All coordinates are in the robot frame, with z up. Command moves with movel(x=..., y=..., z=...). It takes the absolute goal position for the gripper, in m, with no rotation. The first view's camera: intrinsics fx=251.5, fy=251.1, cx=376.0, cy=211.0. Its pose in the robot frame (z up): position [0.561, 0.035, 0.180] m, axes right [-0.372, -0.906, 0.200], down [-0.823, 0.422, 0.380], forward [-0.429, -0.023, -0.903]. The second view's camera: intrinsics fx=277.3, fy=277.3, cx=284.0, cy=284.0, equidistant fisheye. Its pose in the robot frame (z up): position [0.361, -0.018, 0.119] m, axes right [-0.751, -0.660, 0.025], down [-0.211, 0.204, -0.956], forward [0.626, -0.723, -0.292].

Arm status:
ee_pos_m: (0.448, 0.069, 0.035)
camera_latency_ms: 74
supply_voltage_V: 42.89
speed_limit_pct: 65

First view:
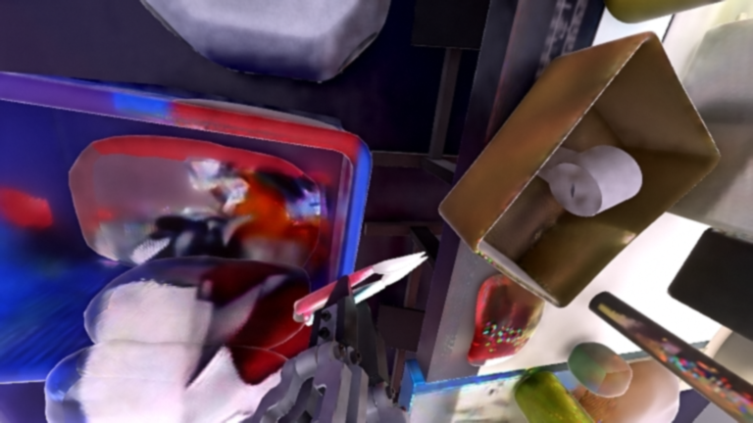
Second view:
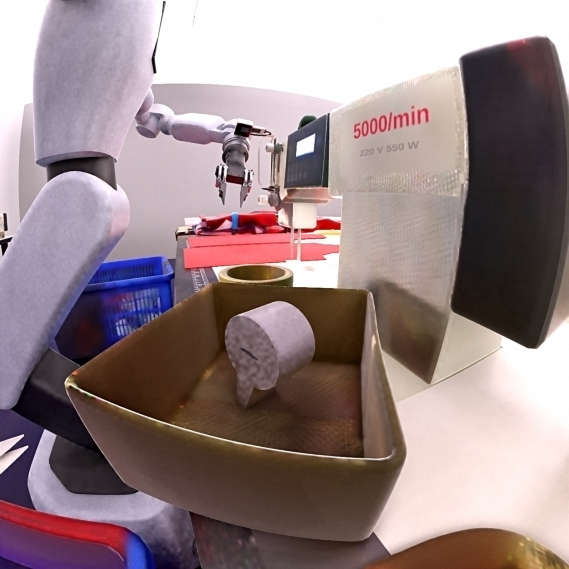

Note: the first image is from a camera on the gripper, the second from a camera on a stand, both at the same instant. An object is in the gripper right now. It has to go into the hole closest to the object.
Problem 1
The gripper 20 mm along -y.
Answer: movel(x=0.448, y=0.049, z=0.035)
